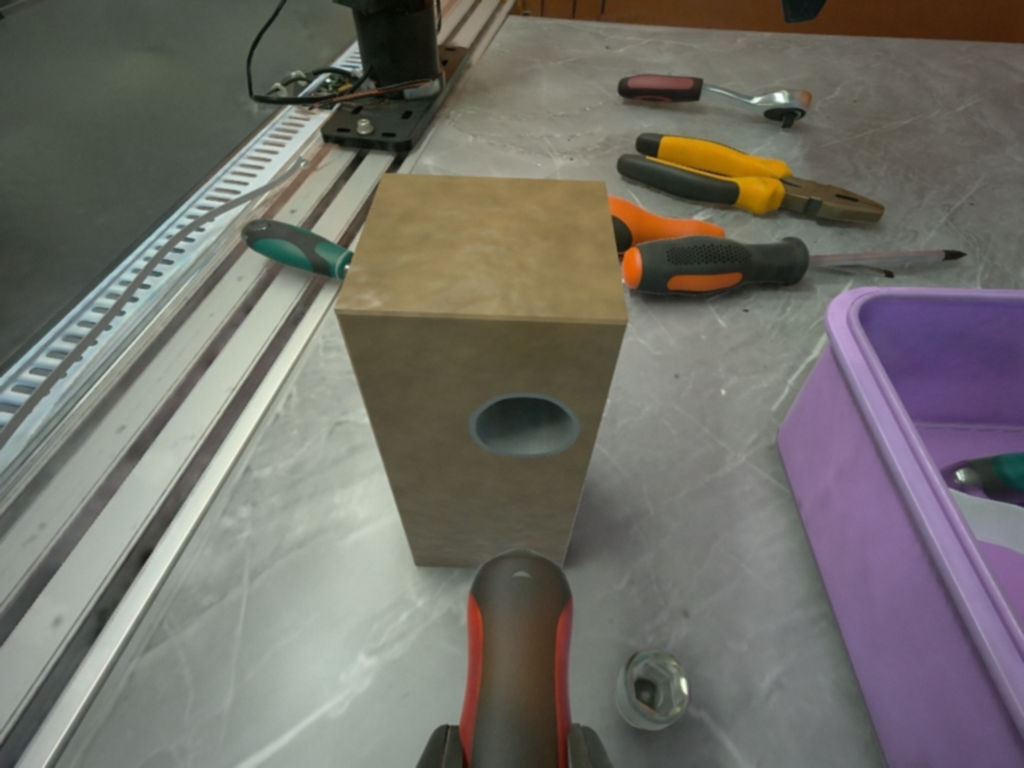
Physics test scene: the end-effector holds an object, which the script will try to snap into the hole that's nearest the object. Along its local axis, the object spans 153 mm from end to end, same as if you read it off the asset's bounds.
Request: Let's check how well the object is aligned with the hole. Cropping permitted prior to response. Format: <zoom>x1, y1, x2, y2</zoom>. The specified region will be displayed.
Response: <zoom>270, 198, 840, 768</zoom>
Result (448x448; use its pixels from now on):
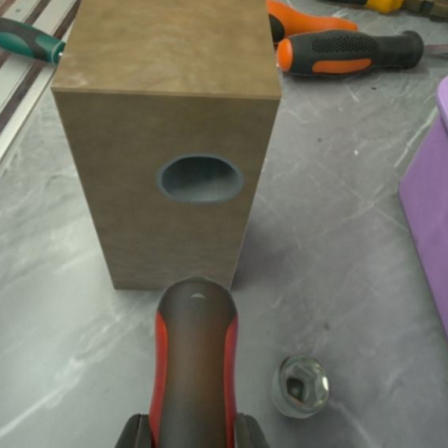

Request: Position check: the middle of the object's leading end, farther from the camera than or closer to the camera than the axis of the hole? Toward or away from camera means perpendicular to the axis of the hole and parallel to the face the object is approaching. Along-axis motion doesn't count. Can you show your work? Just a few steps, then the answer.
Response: Leading end at (198, 280), hole at (200, 181)
Gap along the axis ≈ 28.9 mm
Pushed straight in, it lands at (199, 185)
Its miss has a component of 4.7 px farther from the camera
Scale that way ≈ 1.93 px/mm
Offset = 4.7 / 1.93 = 2.4 mm
So: Farther

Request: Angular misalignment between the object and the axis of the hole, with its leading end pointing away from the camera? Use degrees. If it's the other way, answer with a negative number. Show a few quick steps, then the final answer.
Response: Leading end at (198, 280)
30 mm back along its center line: (192, 423)
If it were straight, that would be at (196, 422)
The difference has a component of 1.6 px farther from the camera
At about 0.57 px/mm, that's 1.6 / 0.57 = 2.8 mm
Its rear end leans asin(2.8 / 30) = 5° that way, so its leading end points closer to the camera
So: -5

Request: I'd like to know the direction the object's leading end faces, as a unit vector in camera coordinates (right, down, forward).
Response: [0.05, -0.83, 0.56]

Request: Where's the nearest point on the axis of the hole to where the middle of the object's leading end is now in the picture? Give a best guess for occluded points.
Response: (198, 276)
